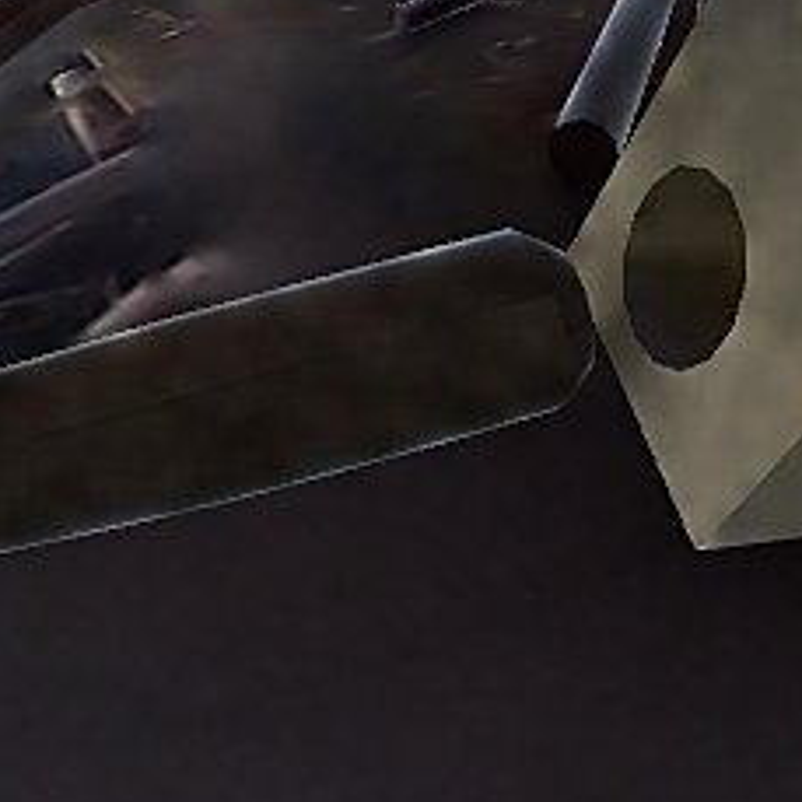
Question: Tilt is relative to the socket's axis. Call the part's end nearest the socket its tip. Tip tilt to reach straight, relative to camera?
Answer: 11° away from the camera.

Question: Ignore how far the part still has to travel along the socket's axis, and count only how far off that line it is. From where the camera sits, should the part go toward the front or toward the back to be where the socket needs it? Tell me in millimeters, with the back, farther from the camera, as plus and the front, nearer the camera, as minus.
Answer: -8.7 mm

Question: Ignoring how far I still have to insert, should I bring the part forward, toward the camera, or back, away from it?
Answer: I should bring it forward.

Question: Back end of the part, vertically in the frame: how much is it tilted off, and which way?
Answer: 18°, down

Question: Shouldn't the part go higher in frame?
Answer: Yes
